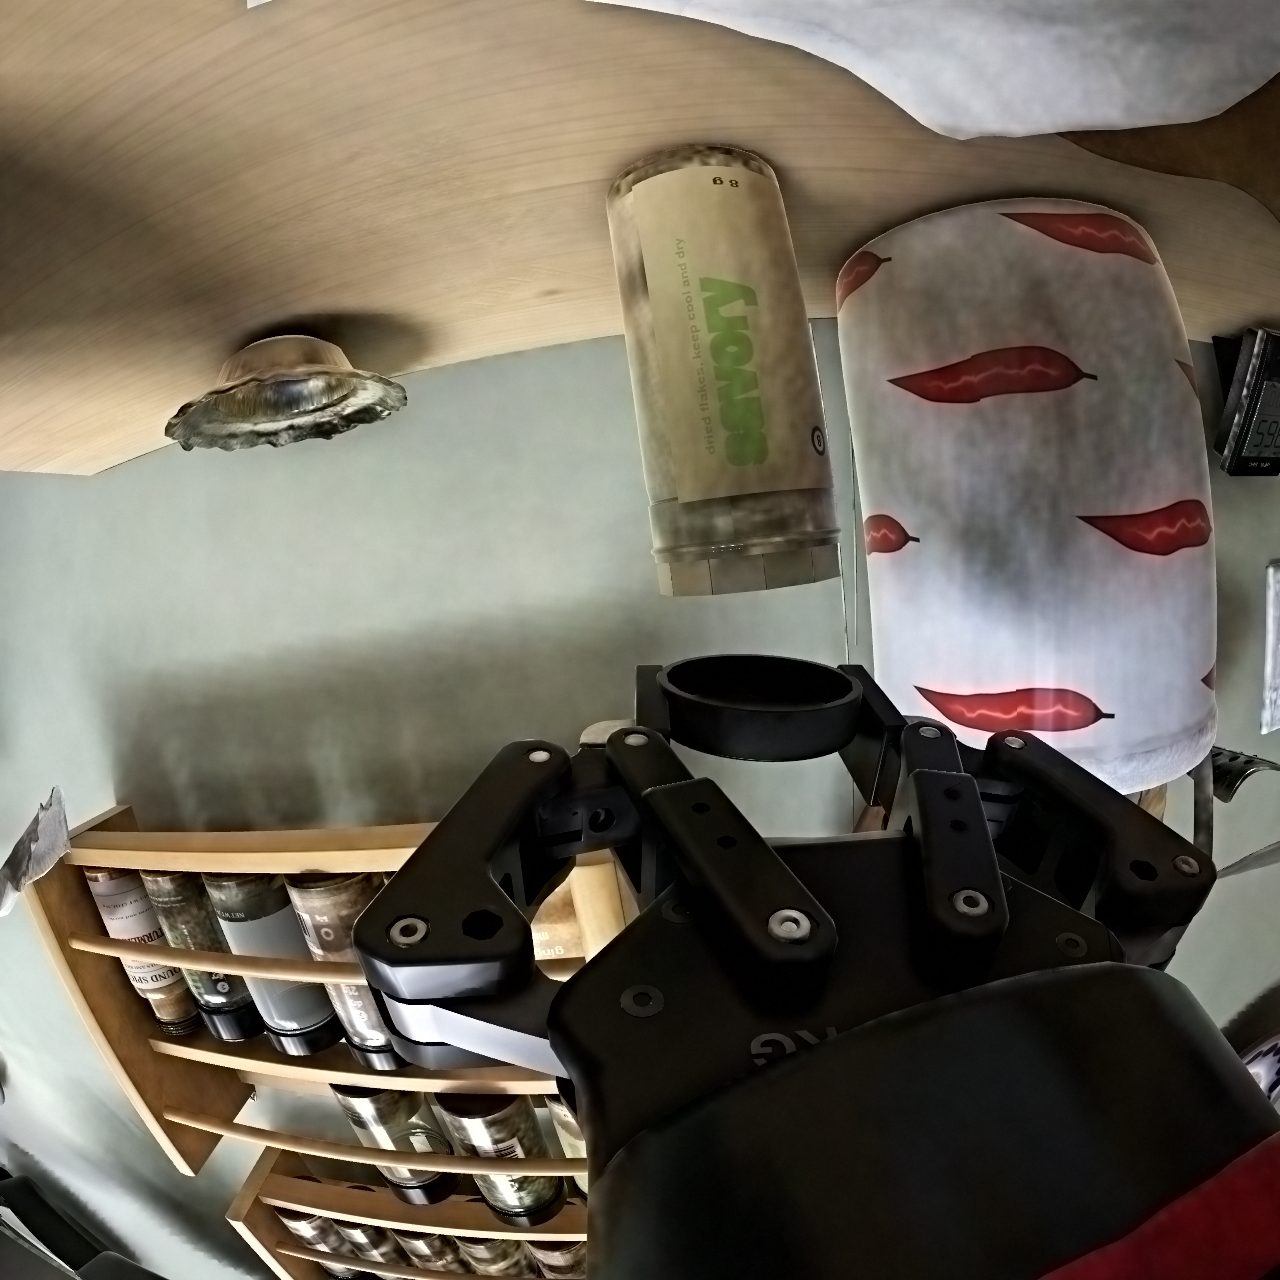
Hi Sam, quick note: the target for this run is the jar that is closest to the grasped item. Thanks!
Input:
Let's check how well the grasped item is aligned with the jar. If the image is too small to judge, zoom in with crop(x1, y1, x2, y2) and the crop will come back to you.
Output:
crop(600, 450, 940, 790)
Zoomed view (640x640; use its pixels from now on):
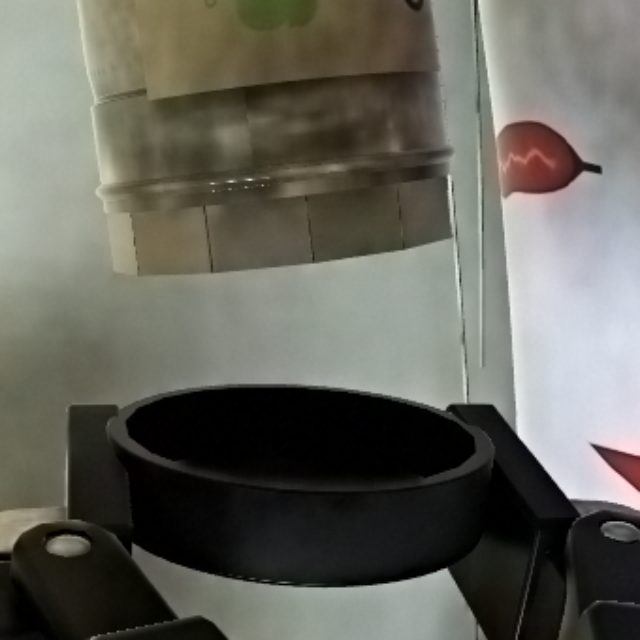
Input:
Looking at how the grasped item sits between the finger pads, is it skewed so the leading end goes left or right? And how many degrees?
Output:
0 deg
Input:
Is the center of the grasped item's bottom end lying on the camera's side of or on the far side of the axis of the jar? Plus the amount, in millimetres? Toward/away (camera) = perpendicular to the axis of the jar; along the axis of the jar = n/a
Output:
Can't tell exactly from this view: probably between 8.0 mm to the camera's side and 4.0 mm to the far side. A closer look or another angle would help.
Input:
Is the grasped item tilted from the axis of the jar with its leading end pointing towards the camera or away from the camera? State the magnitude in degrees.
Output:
3 deg towards
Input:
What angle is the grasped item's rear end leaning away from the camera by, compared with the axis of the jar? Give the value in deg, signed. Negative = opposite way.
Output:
3
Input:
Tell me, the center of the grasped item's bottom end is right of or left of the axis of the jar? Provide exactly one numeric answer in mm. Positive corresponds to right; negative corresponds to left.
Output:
-0.4
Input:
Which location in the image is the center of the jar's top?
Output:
(285, 250)
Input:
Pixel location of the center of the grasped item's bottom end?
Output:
(301, 429)
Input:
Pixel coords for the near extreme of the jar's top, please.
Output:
(287, 266)
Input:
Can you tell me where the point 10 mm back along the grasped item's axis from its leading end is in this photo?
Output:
(296, 502)
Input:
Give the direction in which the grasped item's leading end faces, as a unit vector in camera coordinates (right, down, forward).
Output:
[0.02, -0.98, -0.22]
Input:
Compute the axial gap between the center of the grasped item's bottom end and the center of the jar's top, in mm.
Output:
23.1
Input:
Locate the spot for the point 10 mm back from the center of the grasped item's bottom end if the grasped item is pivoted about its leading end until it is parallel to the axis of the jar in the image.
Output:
(308, 503)
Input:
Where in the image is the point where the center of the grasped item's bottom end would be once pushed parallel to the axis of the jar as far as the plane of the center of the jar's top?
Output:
(282, 251)
